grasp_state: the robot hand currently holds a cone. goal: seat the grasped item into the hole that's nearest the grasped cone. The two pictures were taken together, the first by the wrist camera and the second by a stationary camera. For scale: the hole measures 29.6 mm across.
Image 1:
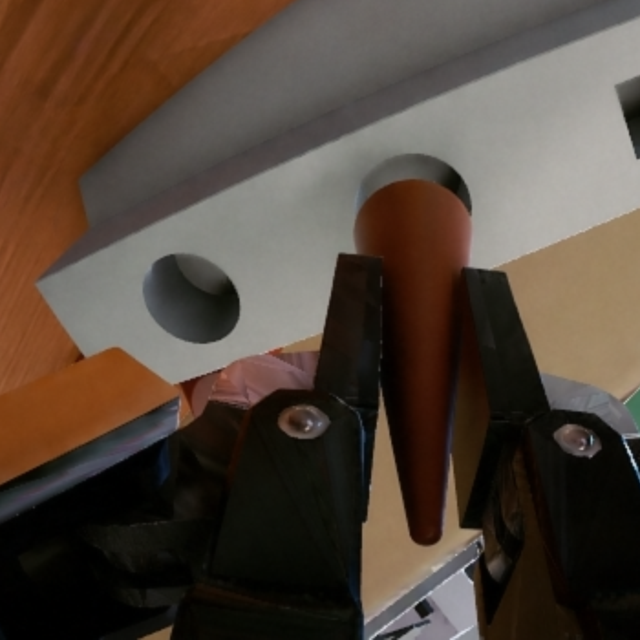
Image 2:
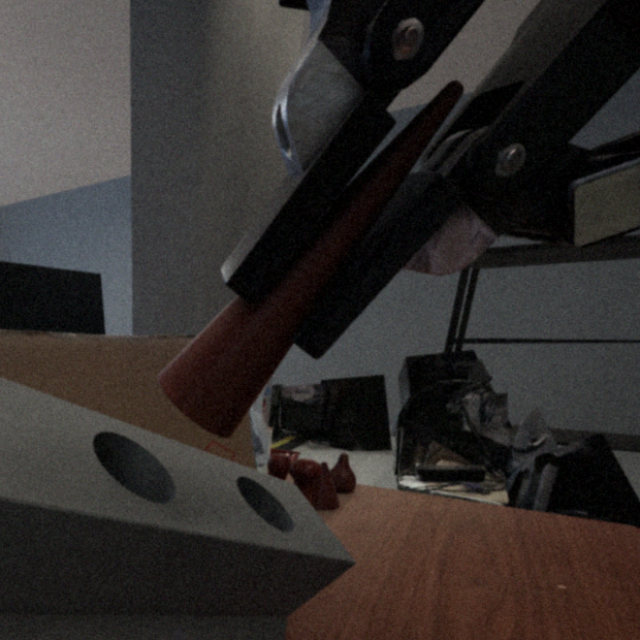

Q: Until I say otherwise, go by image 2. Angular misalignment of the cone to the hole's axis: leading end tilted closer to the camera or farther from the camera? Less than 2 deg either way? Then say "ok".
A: ok

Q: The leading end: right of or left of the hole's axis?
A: right

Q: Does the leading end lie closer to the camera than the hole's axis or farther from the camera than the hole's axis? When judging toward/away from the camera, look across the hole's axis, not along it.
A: closer

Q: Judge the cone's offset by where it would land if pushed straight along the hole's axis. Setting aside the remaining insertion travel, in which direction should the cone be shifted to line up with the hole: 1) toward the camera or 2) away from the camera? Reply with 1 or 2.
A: 2
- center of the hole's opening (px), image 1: (413, 209)
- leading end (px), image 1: (413, 235)
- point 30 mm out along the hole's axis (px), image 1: (415, 265)
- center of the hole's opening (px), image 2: (135, 466)
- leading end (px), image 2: (195, 404)
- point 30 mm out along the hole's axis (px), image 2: (199, 386)
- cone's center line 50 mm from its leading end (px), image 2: (346, 220)
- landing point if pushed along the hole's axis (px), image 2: (137, 476)
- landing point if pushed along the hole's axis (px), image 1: (411, 190)

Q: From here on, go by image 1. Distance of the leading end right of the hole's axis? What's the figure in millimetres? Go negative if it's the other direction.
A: -0.2

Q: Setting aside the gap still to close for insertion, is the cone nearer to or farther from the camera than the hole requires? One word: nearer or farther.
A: nearer

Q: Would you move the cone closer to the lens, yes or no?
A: No
